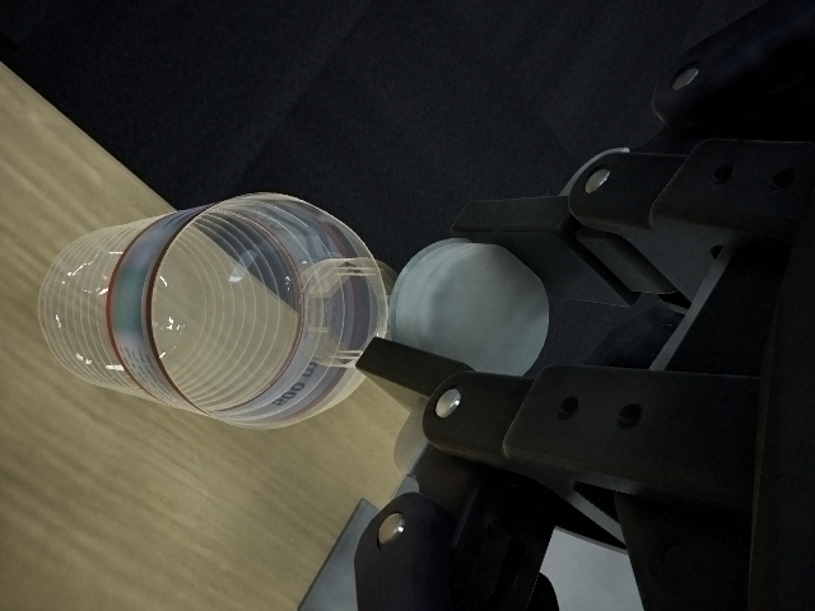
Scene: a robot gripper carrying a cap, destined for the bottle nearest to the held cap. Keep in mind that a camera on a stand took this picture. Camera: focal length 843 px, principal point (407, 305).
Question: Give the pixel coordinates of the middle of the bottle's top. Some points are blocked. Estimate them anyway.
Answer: (366, 313)
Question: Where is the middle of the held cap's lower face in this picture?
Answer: (457, 313)
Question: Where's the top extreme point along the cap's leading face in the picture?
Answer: (461, 238)
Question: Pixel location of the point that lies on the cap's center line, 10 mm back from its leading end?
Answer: (482, 317)
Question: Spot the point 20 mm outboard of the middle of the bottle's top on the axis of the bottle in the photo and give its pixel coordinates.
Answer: (419, 314)
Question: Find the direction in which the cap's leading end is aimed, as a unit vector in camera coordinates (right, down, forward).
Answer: [-0.40, -0.06, 0.91]
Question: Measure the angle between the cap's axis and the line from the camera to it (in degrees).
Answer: 27°
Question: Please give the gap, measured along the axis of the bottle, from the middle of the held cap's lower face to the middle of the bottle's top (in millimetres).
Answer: 33.2 mm
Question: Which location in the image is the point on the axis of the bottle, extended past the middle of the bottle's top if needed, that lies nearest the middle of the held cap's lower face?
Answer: (459, 315)
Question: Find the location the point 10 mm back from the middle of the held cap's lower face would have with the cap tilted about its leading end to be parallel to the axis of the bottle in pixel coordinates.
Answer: (492, 314)
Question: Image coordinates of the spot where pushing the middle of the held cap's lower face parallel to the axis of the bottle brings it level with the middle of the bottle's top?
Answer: (364, 312)
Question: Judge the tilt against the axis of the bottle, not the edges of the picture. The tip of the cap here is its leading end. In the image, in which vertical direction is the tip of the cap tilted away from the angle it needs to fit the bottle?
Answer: Up
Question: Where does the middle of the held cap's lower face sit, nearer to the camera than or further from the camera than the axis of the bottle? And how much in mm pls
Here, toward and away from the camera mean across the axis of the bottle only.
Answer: nearer, 0.5 mm
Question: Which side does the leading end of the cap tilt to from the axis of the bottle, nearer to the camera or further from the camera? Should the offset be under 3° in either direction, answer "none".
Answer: further
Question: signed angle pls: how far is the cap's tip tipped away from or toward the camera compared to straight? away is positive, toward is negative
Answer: +12°
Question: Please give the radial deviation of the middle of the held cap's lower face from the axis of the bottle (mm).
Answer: 0.6 mm
